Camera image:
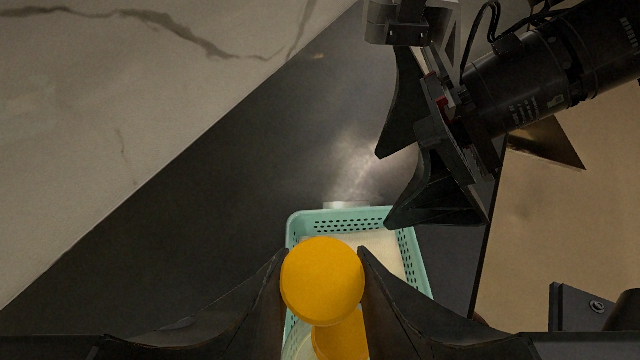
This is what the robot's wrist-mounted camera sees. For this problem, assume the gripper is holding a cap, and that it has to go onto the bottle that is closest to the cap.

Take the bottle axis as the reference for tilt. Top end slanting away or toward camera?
toward

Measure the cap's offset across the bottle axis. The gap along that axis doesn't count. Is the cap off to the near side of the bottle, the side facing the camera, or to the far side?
far

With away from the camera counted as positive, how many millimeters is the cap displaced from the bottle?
10 mm

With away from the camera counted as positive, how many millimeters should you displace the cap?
-10 mm

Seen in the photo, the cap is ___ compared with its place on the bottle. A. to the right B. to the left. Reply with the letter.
B

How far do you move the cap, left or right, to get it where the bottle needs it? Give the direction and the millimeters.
8 mm right

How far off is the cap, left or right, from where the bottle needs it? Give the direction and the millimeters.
8 mm left
